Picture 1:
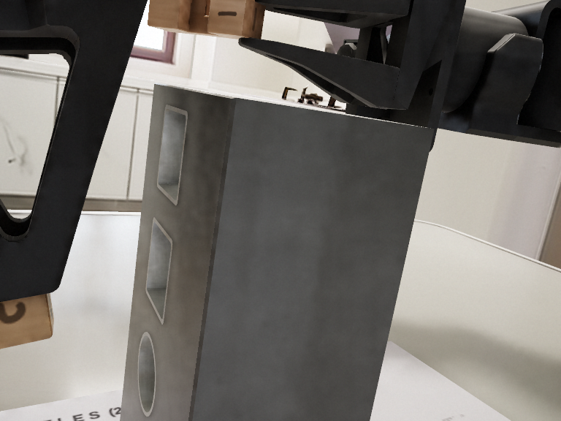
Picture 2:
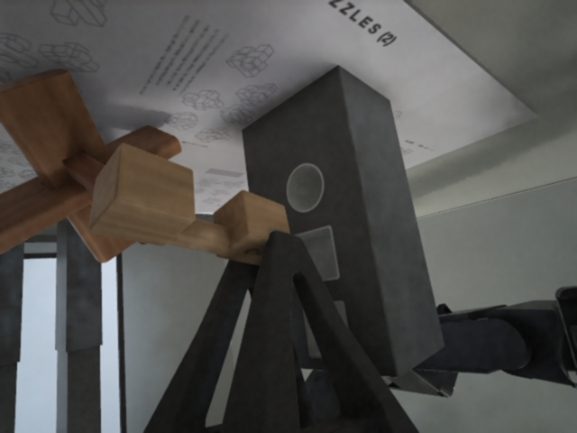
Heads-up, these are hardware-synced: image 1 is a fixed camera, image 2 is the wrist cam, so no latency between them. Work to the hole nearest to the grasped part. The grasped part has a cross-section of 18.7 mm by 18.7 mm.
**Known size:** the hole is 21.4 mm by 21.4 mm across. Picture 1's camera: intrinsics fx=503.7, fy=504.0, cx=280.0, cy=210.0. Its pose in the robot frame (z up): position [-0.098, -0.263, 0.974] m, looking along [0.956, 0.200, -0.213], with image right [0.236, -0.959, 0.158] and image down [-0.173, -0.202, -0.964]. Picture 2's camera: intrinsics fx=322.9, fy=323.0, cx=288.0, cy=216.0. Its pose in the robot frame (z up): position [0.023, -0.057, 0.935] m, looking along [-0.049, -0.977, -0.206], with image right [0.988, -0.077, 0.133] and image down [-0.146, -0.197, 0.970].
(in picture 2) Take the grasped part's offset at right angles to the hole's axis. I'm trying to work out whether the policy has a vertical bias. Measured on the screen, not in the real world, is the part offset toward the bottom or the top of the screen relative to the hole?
Top

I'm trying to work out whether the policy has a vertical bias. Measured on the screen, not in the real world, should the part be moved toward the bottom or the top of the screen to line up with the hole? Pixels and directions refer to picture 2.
Bottom

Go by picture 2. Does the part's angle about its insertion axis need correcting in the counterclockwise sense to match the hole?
No.

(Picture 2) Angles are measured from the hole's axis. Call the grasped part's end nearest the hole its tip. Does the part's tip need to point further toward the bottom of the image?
No

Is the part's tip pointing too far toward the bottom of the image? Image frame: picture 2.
Yes

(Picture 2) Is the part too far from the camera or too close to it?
Too close to the camera, by 1 mm.
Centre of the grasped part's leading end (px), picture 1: (48, 295)
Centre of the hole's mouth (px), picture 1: (157, 268)
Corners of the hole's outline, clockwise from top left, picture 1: (153, 220), (171, 243), (162, 321), (146, 289)
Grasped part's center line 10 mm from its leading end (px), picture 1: (5, 303)
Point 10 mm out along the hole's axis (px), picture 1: (120, 268)
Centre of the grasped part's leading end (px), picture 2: (273, 235)
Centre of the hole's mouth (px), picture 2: (314, 255)
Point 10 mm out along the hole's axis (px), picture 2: (300, 256)
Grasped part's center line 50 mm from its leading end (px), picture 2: (148, 199)
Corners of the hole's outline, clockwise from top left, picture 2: (294, 237), (329, 227), (337, 276), (300, 282)
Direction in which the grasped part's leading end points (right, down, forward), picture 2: [0.69, 0.25, 0.68]
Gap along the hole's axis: 27 mm
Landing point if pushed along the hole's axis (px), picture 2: (316, 236)
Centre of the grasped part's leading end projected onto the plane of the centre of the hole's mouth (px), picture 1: (152, 292)
